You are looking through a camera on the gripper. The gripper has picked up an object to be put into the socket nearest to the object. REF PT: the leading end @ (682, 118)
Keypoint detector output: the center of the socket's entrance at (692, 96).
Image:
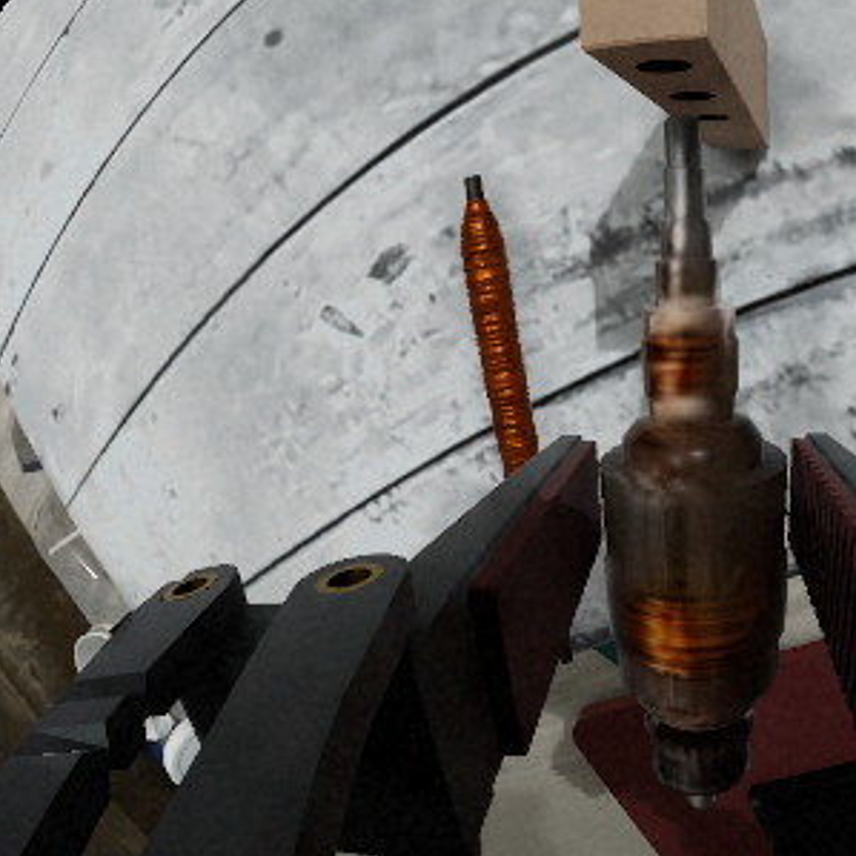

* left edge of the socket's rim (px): (668, 96)
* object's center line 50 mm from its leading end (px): (691, 406)
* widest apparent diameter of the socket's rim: 47 px
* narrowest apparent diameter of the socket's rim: 10 px
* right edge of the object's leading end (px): (700, 117)
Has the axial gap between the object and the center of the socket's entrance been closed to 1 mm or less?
no
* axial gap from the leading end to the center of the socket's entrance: 4.9 mm
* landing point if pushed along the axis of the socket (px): (681, 90)
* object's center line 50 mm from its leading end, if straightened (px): (689, 405)
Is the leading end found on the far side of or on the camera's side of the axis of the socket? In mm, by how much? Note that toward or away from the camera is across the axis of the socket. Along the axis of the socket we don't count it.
Can't tell exactly from this view: somewhere between 10.0 mm to the camera's side and 0.0 mm. I'd look again from closer, or from another side.
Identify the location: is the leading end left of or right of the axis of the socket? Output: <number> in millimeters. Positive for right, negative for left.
-1.7
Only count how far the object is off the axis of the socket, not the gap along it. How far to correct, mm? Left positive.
-1.7 mm
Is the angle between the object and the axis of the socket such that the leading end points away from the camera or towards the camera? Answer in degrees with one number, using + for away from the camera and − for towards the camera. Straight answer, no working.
0.6
